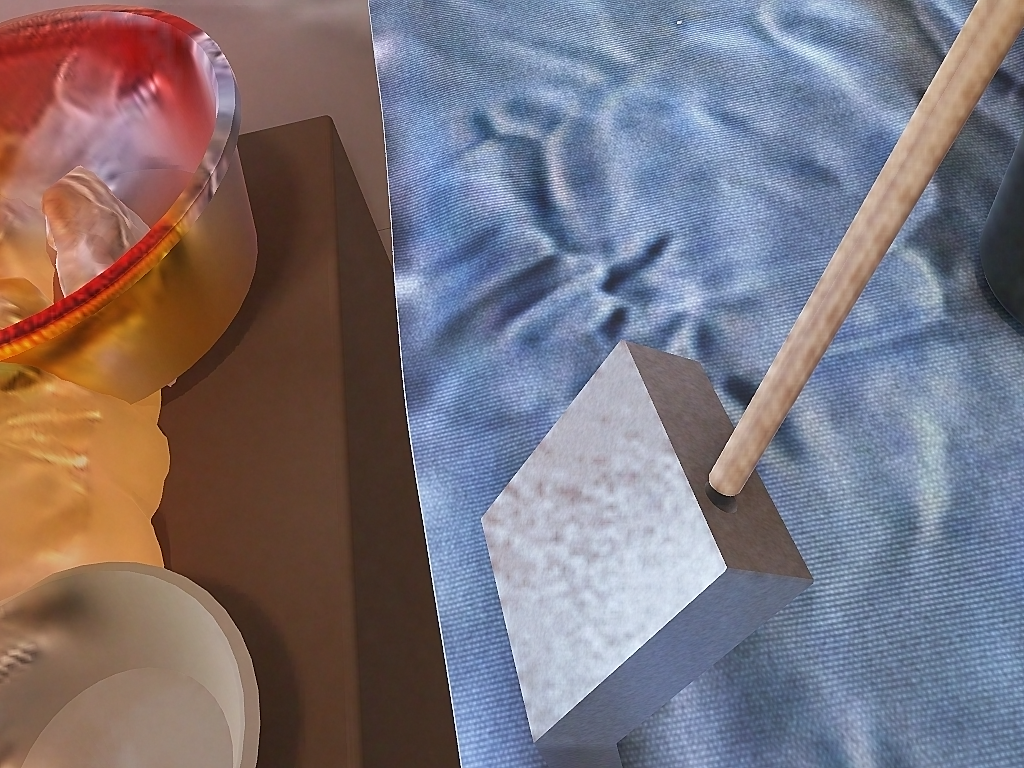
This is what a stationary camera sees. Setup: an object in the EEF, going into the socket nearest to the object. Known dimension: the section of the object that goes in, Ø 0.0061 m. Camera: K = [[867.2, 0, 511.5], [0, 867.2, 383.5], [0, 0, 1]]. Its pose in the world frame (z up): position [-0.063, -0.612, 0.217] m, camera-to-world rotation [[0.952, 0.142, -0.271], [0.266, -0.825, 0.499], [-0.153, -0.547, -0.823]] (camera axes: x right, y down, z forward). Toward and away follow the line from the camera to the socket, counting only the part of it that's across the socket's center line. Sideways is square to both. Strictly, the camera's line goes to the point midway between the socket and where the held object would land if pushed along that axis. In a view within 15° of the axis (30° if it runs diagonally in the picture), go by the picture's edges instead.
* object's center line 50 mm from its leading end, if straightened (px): [948, 263]
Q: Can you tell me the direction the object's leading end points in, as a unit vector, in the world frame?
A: [-0.34, -0.56, -0.75]
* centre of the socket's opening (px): [721, 496]
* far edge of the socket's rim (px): [728, 489]
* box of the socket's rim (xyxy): [704, 480, 737, 513]
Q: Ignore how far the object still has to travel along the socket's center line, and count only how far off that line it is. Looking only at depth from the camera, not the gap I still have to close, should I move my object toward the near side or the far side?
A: Toward the far side.
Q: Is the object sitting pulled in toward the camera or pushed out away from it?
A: Pulled in toward the camera, 3.5 mm.
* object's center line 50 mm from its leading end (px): [881, 215]
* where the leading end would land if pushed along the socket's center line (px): [709, 500]
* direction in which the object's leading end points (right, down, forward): [-0.35, 0.83, 0.43]
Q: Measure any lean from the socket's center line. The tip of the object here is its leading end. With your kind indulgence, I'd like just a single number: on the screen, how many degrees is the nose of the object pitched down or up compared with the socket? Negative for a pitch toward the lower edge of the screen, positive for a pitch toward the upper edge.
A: -13°
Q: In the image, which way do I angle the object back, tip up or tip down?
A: Tip up
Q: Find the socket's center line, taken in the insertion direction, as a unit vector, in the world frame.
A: [-0.51, -0.41, -0.75]
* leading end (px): [721, 489]
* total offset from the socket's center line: 3.6 mm
